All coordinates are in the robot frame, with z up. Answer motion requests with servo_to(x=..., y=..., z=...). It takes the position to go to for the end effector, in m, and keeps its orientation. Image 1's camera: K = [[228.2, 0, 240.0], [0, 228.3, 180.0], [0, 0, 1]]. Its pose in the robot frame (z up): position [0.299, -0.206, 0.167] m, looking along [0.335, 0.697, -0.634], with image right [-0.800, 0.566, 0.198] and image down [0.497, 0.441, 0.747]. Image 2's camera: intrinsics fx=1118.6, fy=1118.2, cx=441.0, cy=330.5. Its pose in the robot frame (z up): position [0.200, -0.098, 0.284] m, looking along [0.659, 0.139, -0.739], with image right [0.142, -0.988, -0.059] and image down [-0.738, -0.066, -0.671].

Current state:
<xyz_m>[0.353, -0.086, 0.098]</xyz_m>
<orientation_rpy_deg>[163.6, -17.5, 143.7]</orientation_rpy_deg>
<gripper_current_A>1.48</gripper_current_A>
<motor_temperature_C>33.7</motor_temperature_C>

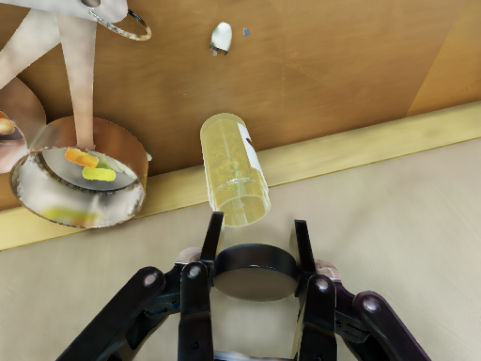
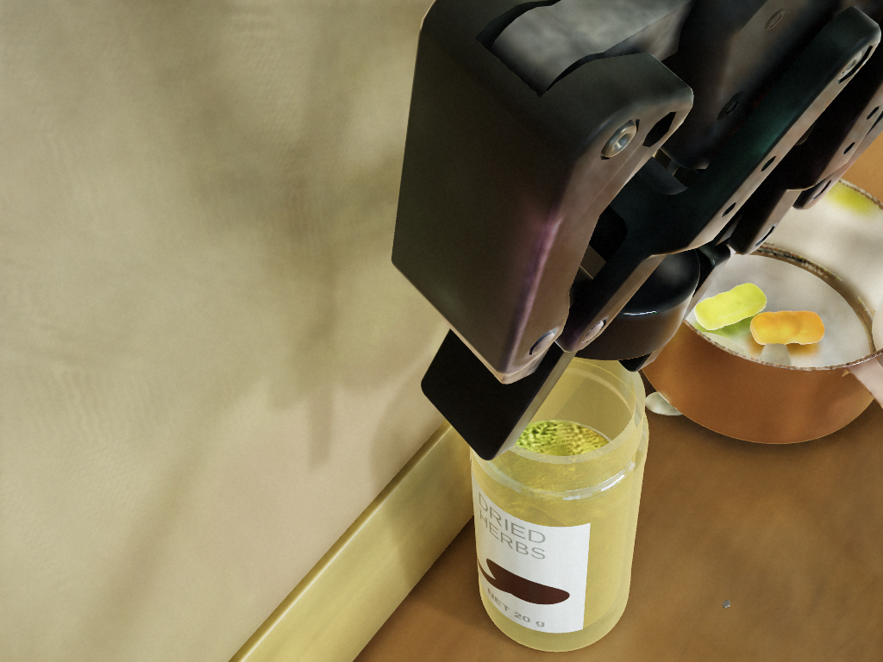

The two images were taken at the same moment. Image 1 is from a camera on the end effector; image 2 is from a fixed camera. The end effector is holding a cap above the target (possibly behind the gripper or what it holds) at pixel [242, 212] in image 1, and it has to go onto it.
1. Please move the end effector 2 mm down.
servo_to(x=0.353, y=-0.086, z=0.096)
